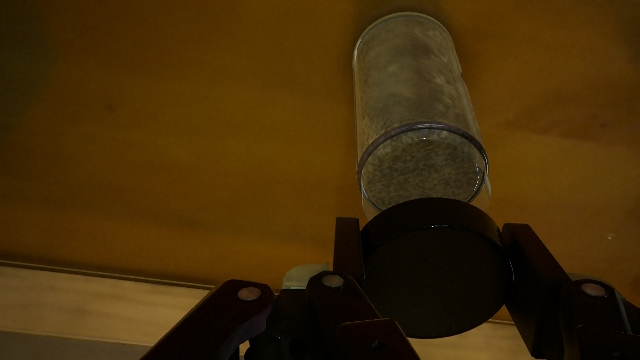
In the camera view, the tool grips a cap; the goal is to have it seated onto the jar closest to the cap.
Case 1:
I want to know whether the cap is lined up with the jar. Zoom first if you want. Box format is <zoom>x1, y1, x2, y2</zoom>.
<zoom>270, 100, 530, 360</zoom>
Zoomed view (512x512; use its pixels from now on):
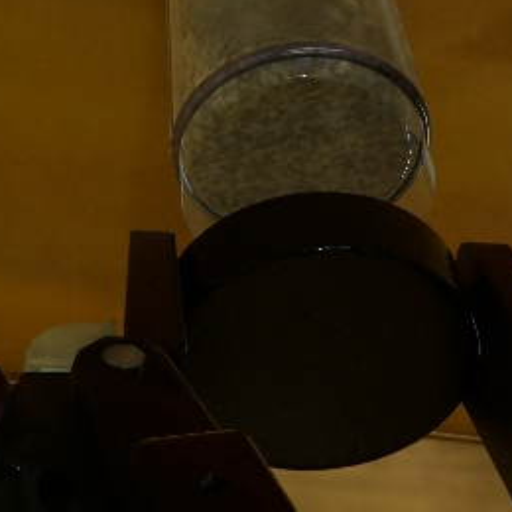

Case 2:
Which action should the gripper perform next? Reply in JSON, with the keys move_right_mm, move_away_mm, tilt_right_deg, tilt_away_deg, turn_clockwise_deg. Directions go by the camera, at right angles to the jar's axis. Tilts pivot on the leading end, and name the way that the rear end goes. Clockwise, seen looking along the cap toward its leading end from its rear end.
{"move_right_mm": 2.2, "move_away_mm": -3.6, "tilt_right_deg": -2, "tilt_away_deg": 7, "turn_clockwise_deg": 0}

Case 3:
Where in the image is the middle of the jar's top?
[307, 197]

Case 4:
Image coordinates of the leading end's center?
[308, 309]

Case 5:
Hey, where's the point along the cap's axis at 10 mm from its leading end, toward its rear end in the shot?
[318, 357]

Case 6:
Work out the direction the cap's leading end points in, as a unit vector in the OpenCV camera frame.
[0.02, -0.58, 0.82]

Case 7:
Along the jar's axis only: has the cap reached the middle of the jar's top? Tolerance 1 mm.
no

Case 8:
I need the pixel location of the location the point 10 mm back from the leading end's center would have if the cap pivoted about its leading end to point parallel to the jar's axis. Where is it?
[316, 363]

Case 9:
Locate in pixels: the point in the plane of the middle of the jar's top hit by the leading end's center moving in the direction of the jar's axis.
[295, 215]

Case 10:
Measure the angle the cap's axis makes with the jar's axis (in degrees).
7.7 degrees
